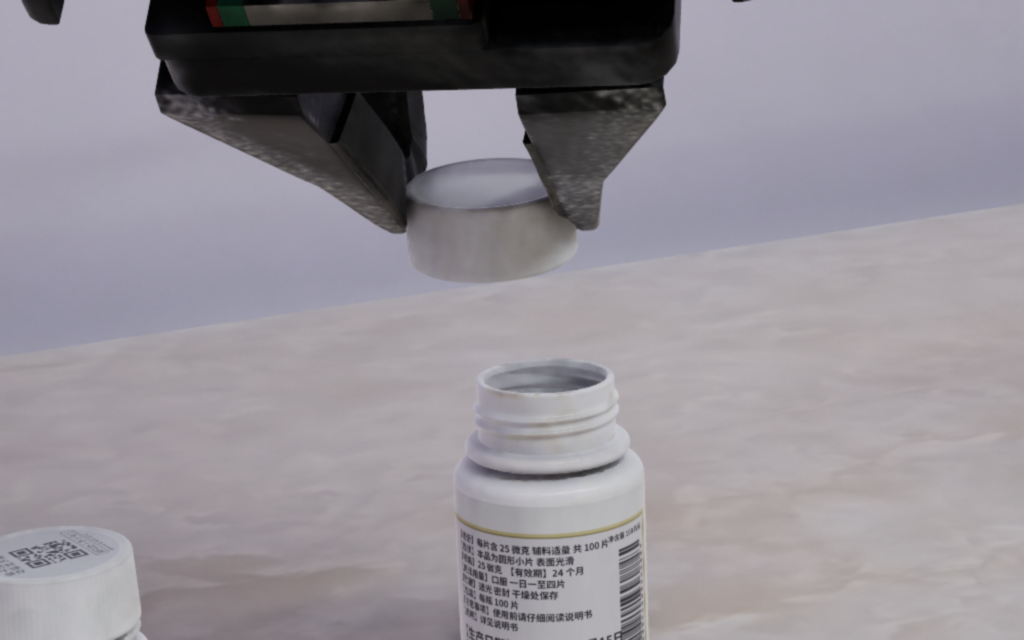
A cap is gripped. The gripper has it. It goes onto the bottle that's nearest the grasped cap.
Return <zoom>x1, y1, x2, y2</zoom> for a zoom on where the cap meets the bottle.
<zoom>260, 100, 690, 530</zoom>
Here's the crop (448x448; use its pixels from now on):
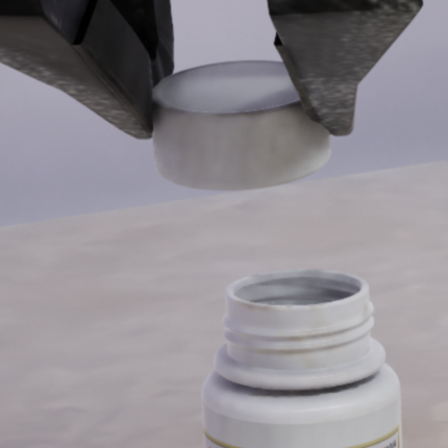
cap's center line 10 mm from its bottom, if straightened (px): (240, 99)
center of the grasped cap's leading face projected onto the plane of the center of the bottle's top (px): (248, 306)
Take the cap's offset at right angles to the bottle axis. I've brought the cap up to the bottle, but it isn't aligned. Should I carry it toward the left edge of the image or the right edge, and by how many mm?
The right edge, 8.2 mm
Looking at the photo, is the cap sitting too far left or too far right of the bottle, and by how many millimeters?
Too far left, 8.2 mm
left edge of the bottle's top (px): (224, 290)
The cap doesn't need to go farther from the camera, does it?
Yes, it does.
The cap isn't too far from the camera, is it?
No, it isn't.
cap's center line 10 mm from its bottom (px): (238, 101)
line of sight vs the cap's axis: 70 degrees
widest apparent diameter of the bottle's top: 144 px
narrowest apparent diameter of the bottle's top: 39 px
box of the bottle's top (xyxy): [224, 268, 368, 307]
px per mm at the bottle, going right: 5.9
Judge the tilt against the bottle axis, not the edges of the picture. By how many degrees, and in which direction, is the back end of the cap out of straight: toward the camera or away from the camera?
7°, toward the camera
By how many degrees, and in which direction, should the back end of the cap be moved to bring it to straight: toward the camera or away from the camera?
7°, away from the camera
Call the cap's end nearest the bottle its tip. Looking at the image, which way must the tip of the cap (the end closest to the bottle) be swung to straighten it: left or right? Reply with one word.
left
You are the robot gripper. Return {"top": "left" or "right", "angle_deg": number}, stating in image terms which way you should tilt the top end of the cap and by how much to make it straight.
{"top": "right", "angle_deg": 2}
